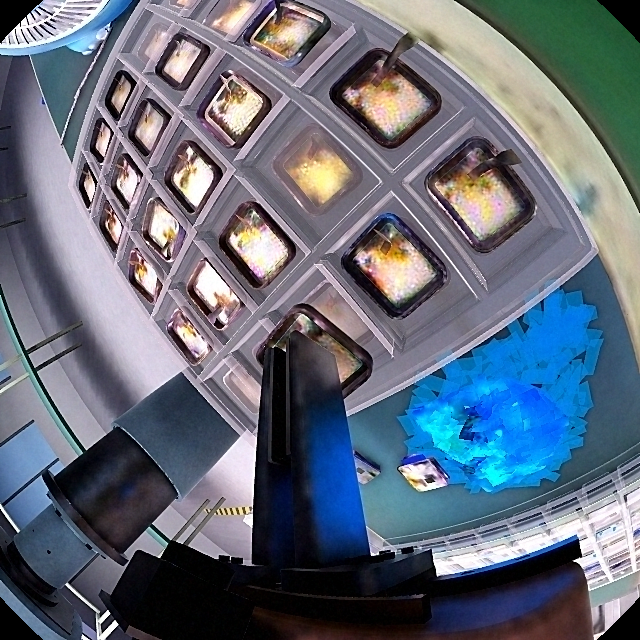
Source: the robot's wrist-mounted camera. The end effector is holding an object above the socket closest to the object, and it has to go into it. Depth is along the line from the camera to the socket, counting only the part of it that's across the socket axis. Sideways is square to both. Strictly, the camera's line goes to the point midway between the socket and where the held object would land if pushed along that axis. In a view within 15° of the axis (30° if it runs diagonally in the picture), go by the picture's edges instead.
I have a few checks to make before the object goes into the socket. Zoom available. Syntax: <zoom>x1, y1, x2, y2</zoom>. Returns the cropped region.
<zoom>250, 150, 550, 450</zoom>
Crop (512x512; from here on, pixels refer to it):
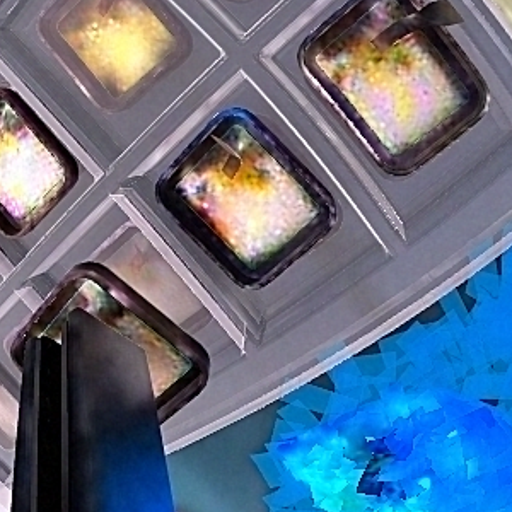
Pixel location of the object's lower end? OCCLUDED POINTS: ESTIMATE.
[112, 349]
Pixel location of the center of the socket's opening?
[126, 316]
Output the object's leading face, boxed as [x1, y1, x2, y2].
[14, 248, 221, 432]
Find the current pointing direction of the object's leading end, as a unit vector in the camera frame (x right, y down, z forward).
[0.24, -0.42, 0.87]
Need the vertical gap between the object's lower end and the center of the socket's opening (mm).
27.4
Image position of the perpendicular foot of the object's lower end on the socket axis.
[88, 358]
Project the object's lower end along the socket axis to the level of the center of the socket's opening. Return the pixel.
[147, 308]
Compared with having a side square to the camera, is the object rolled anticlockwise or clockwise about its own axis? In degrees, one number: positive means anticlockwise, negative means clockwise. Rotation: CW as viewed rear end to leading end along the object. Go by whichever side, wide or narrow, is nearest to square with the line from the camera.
-16
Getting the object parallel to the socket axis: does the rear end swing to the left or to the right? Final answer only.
Left
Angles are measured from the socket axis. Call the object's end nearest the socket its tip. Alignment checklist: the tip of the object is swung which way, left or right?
left
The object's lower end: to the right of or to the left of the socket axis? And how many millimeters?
3.4 mm right
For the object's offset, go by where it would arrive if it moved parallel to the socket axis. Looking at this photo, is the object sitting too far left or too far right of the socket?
It's sitting too far right.
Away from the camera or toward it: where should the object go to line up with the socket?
Away from it
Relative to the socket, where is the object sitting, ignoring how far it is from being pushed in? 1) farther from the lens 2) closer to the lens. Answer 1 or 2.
2
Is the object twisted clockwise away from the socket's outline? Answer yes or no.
No
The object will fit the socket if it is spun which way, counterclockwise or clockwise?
clockwise
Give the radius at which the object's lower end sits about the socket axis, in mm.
8.8
